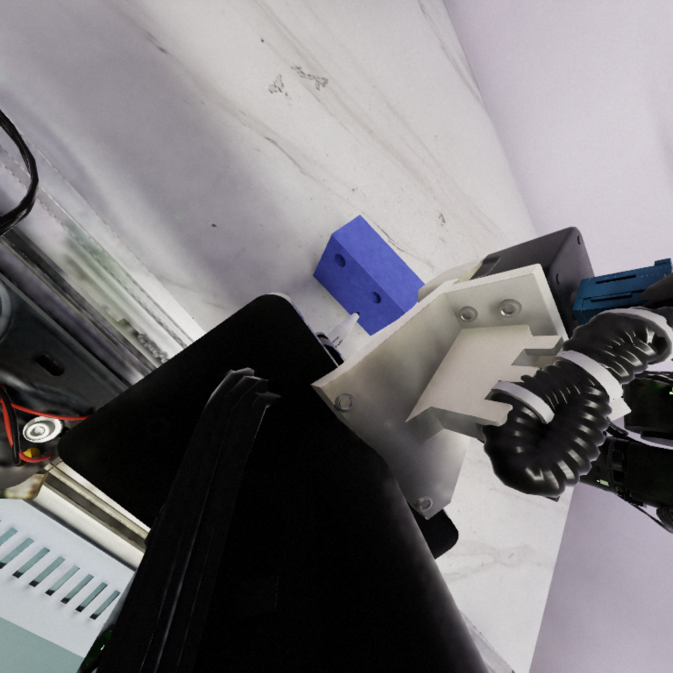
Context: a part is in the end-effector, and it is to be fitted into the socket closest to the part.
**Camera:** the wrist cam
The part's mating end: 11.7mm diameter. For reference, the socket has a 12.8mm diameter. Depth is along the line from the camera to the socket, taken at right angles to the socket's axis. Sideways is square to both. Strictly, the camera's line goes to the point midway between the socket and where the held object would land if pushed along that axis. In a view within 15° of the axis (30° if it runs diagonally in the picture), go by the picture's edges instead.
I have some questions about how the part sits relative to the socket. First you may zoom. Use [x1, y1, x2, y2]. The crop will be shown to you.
[300, 250, 400, 350]
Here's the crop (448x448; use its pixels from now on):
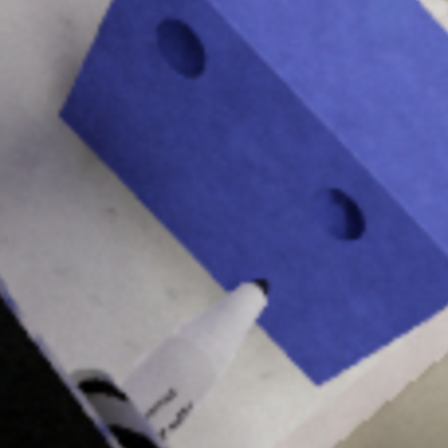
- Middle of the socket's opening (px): (337, 214)
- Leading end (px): (267, 280)
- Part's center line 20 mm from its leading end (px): (208, 341)
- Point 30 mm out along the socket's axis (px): (245, 304)
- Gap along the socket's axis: 21.4 mm
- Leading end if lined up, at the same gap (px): (272, 277)
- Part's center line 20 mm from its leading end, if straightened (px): (201, 344)
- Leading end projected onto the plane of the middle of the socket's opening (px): (331, 218)
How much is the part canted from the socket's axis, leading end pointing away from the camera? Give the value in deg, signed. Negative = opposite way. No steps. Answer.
+7
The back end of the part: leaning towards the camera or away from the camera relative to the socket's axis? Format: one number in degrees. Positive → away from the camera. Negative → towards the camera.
-7
